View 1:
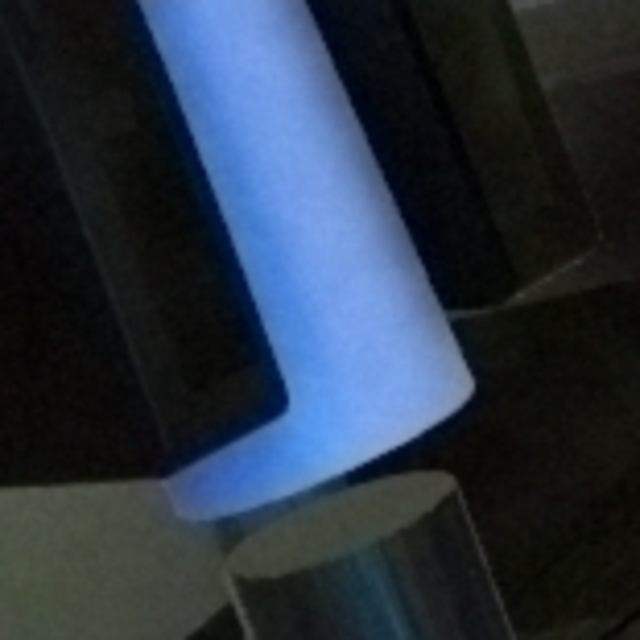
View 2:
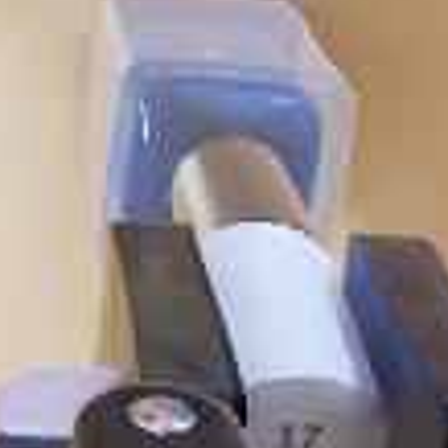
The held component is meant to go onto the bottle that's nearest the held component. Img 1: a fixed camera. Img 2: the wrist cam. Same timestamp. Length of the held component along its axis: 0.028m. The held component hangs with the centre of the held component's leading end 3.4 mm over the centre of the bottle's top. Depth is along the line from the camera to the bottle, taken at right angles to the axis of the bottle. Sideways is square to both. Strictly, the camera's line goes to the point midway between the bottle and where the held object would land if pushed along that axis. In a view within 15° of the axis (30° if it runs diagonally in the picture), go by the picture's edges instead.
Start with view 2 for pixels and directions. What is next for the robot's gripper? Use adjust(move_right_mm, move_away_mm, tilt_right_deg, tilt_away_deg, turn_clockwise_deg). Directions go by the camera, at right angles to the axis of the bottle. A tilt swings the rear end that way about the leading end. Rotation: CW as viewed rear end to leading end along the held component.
adjust(1.9, -0.2, 2, -4, 0)
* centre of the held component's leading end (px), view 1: (328, 451)
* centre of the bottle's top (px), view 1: (337, 522)
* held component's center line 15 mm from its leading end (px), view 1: (218, 198)
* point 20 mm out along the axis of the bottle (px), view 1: (205, 180)
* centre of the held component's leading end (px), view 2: (251, 301)
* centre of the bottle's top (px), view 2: (264, 279)
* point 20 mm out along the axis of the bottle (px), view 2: (298, 366)
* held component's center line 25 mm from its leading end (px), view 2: (291, 441)
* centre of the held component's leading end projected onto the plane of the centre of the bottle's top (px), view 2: (246, 287)
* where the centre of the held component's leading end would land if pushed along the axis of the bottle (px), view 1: (350, 509)
